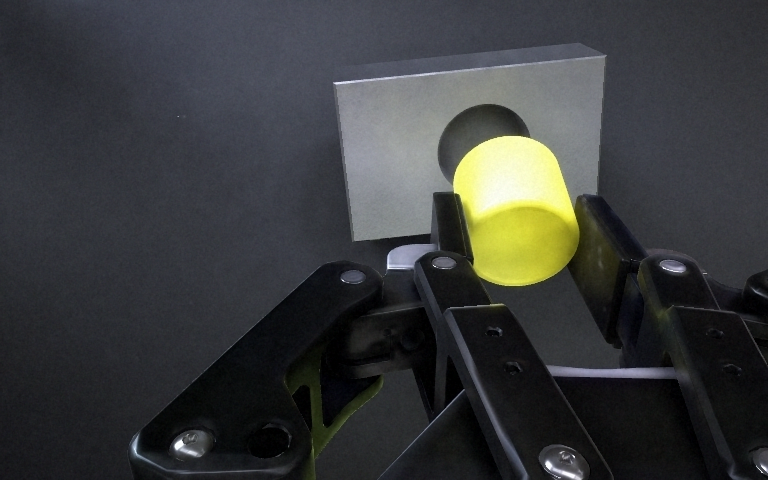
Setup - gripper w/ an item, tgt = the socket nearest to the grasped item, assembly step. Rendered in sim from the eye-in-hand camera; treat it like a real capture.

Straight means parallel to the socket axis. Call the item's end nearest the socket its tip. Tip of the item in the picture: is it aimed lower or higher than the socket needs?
higher
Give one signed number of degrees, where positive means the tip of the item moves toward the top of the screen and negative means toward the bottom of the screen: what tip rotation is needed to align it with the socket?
-15
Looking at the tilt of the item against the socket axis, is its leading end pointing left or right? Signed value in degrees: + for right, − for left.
5
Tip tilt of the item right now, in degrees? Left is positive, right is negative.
-5°
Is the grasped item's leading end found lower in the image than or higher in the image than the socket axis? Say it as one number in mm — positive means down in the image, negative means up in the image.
-1.6
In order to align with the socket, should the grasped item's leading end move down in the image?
Yes
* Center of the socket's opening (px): [484, 150]
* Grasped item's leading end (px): [506, 181]
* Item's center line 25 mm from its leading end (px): [518, 236]
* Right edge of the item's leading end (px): [558, 182]
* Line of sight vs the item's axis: 36°
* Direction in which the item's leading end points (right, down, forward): [0.02, -0.64, 0.76]
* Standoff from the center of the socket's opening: 34.3 mm
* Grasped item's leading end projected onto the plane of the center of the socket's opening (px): [482, 146]
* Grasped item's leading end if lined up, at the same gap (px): [508, 186]
